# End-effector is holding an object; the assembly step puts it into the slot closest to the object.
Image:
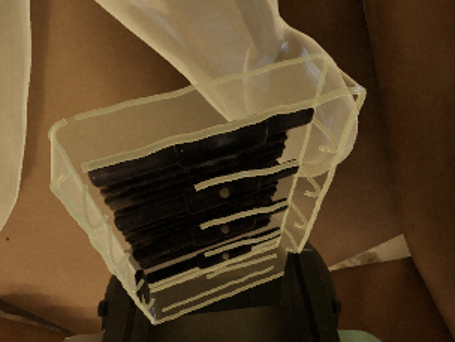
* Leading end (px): (220, 283)
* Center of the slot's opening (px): (220, 293)
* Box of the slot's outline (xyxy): [146, 270, 295, 319]
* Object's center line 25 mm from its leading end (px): (219, 251)
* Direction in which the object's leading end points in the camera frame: [-0.03, 0.51, 0.86]
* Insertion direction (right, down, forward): [0.00, 0.64, 0.77]
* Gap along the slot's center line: 7 mm
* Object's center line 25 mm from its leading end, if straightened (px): (217, 237)
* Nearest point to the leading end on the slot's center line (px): (220, 283)
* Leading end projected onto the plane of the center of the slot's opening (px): (221, 294)
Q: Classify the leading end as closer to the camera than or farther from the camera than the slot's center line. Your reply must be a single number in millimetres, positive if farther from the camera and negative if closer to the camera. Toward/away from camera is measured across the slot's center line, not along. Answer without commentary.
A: 0
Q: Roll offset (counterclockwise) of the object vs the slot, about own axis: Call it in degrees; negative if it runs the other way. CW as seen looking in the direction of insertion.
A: 16
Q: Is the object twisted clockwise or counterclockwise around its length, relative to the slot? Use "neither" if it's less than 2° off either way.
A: Counterclockwise
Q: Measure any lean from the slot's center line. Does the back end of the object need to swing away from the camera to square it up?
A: Yes
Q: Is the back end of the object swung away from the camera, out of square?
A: No
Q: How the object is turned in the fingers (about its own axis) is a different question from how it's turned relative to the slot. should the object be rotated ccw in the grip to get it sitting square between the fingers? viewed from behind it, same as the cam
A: no
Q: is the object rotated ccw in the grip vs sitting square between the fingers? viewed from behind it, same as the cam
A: yes
